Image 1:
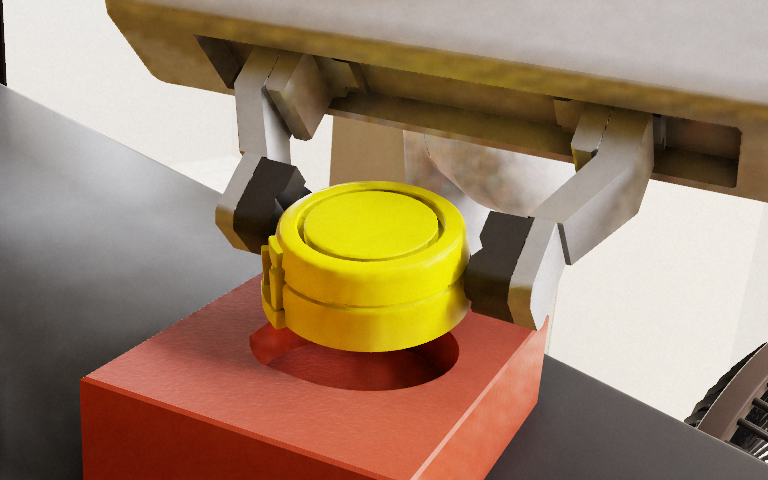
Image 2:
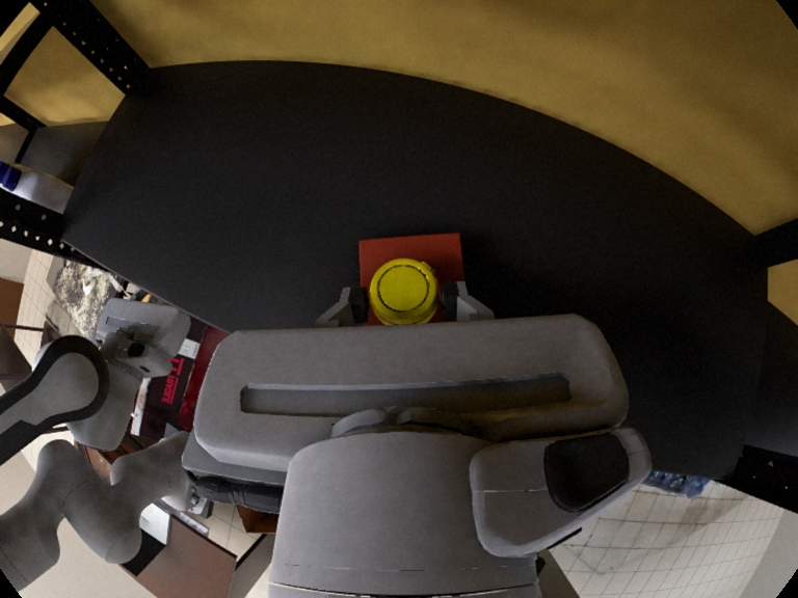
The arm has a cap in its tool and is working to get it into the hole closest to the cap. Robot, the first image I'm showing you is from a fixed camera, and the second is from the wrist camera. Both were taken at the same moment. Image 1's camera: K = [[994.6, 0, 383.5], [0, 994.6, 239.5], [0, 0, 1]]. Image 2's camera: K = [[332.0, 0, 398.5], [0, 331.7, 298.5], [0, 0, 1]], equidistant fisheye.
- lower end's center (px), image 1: (367, 294)
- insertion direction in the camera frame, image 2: [0.06, 0.15, 0.99]
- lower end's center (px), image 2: (406, 296)
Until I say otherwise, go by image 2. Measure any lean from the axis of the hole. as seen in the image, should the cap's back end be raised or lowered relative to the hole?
it should be lowered.
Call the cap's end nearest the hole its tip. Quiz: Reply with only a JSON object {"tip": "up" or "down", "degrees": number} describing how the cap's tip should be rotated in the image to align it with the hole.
{"tip": "up", "degrees": 11}
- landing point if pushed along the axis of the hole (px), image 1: (363, 343)
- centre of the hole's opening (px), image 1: (354, 342)
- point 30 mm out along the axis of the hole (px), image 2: (408, 290)
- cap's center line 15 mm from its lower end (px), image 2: (404, 288)
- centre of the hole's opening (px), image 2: (409, 298)
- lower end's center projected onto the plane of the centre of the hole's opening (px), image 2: (406, 299)
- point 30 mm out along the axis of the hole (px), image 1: (363, 216)
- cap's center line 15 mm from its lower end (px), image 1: (366, 236)
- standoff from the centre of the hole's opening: 12 mm
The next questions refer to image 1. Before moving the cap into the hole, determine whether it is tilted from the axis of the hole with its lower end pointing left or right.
right
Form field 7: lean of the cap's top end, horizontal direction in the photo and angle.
Left, 5°
